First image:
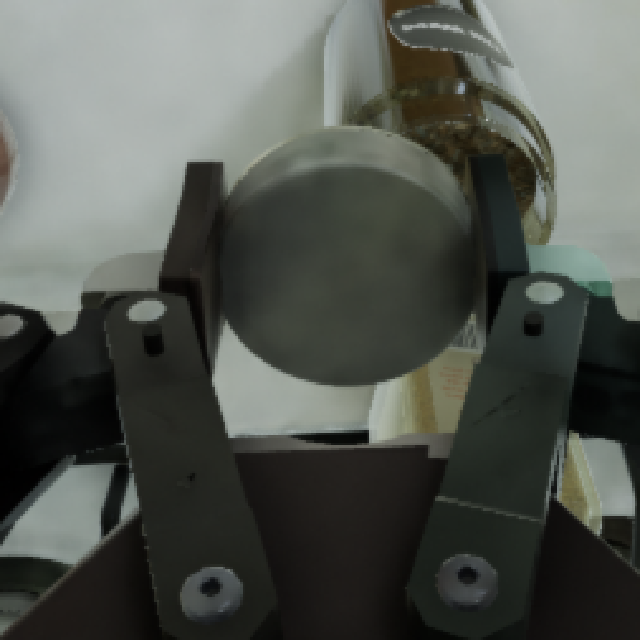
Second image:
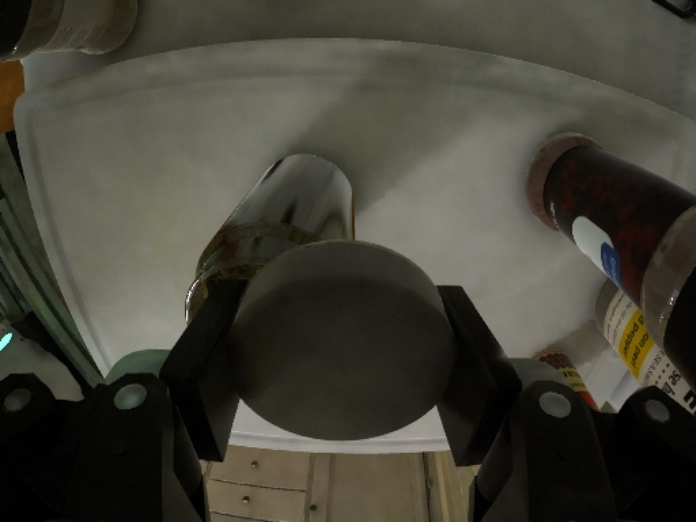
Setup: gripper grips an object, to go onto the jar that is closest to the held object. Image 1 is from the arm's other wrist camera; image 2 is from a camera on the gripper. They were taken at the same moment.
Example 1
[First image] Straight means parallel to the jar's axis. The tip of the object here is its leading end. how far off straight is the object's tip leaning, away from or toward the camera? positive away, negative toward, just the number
-2°
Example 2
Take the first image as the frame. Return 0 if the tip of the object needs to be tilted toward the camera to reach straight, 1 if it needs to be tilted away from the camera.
1
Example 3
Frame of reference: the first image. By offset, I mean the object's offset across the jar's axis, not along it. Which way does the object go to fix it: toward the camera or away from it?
Toward the camera, 1 mm.
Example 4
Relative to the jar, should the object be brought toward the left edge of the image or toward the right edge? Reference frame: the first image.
It should be brought toward the right edge.
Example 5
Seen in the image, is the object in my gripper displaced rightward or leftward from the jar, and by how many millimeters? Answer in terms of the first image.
Leftward, 18 mm
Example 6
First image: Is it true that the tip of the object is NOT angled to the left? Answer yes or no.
yes
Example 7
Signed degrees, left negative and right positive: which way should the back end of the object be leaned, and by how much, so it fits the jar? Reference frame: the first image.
+2°
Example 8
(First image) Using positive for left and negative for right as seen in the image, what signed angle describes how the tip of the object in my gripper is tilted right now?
-2°
